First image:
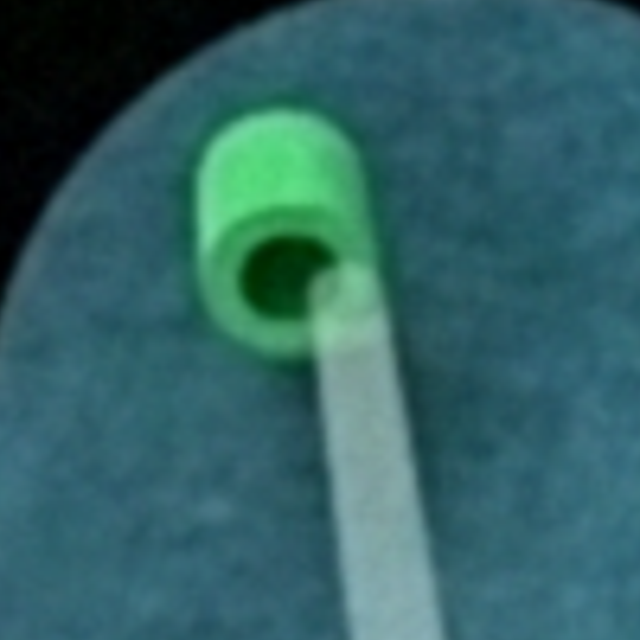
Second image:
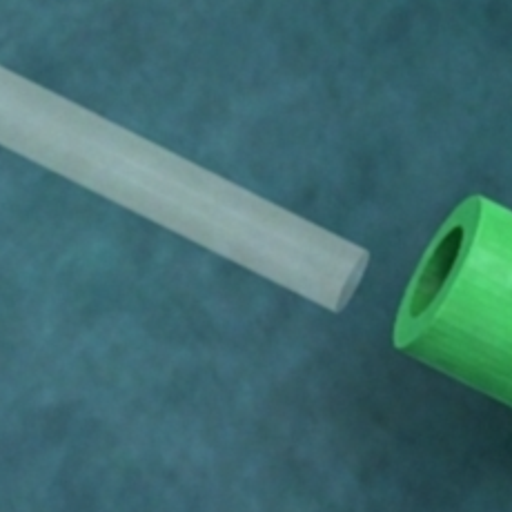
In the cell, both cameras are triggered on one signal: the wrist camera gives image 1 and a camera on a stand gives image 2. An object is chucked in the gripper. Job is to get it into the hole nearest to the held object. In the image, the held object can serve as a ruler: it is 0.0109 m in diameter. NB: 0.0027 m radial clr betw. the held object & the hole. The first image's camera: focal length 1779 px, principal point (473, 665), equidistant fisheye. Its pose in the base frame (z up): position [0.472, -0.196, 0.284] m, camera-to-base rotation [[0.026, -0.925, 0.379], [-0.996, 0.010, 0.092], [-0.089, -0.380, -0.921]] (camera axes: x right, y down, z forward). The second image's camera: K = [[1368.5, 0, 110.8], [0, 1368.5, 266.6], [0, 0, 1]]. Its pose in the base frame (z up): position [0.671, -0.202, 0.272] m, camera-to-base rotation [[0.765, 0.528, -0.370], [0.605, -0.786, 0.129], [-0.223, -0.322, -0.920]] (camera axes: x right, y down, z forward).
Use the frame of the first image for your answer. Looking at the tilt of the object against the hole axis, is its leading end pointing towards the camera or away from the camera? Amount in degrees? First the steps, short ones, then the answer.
If it were straight, the object would be seen about 33° from end-on
It's seen about 34° from end-on
Its tail end leans 34 - 33 = 1° away from the camera, so its leading end points towards the camera
Final answer: towards, 1 degree

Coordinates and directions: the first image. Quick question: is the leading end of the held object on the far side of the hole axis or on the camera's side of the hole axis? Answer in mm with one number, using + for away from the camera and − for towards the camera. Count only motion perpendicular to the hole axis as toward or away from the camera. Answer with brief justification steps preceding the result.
The first image: leading end at (346, 294), hole at (289, 278)
The second image: leading end at (352, 281), hole at (436, 271)
Let g be the gap along the axis, d the offset away from the first image's camera, and s the offset to the right in the first image
s ≈ 8.2 mm
In the first image it looks 3.3 mm out along the axis: 0.54 g + 0.84 d - 0.02 s = 3.3
In the second image it looks 10.6 mm out along the axis: 0.97 g + 0.23 d - 0.05 s = 10.6
Solving: g = 12.2 mm, d = -3.7 mm
Final answer: -3.7
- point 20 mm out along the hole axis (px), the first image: (297, 350)
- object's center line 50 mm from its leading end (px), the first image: (377, 509)
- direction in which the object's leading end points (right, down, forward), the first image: [-0.14, -0.71, 0.69]
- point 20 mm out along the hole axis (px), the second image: (324, 215)
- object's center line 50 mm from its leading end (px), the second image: (67, 138)
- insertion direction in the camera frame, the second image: [0.89, 0.45, 0.02]
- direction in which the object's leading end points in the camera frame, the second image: [0.89, 0.45, 0.02]
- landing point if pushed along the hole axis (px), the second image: (421, 316)
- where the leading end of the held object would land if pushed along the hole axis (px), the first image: (339, 252)

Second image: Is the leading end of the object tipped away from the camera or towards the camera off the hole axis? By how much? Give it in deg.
0 degrees

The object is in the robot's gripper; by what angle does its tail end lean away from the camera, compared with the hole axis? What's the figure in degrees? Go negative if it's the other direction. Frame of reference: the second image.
0
